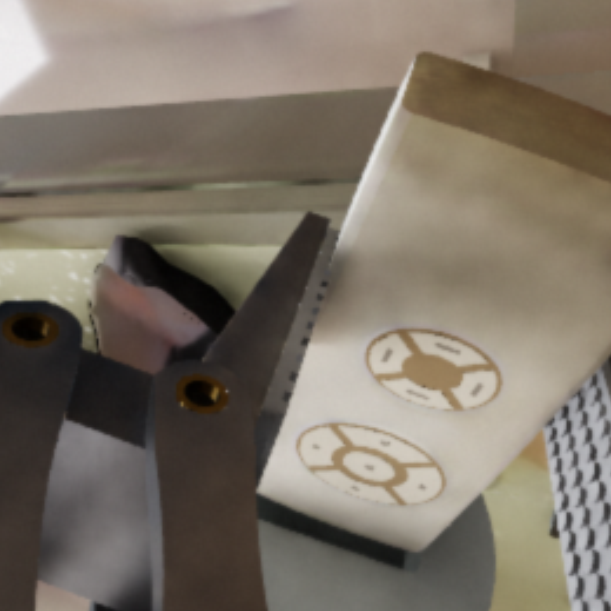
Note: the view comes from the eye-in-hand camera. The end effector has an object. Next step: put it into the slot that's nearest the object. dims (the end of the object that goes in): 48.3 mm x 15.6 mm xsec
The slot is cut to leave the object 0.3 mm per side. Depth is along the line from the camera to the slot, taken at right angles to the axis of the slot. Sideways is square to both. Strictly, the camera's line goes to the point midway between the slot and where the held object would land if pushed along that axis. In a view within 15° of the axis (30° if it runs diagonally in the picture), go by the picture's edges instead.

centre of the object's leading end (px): (336, 500)
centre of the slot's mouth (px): (332, 512)
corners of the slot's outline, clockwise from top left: (252, 454), (425, 514), (418, 575), (232, 510)
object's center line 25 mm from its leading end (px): (362, 456)
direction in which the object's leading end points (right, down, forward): [-0.26, 0.71, 0.65]
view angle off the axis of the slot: 32°
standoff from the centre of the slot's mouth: 0.3 cm
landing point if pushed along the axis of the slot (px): (333, 506)
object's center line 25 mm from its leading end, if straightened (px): (361, 444)
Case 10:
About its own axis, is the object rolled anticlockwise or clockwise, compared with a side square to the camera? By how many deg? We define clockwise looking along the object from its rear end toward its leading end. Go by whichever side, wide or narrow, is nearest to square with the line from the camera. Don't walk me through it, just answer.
16° anticlockwise
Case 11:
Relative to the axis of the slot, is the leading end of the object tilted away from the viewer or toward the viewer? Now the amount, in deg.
6° away
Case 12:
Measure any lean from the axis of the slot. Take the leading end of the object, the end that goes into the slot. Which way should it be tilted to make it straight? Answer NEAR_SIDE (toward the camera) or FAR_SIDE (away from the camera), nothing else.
NEAR_SIDE
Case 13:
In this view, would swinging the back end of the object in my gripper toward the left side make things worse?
No
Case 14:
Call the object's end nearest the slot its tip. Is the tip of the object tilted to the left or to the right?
The tip is tilted to the left.
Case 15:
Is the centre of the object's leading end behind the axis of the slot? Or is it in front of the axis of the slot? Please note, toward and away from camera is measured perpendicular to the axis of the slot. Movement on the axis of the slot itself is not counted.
behind
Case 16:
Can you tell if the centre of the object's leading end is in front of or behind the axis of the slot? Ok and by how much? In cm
0.2 cm behind
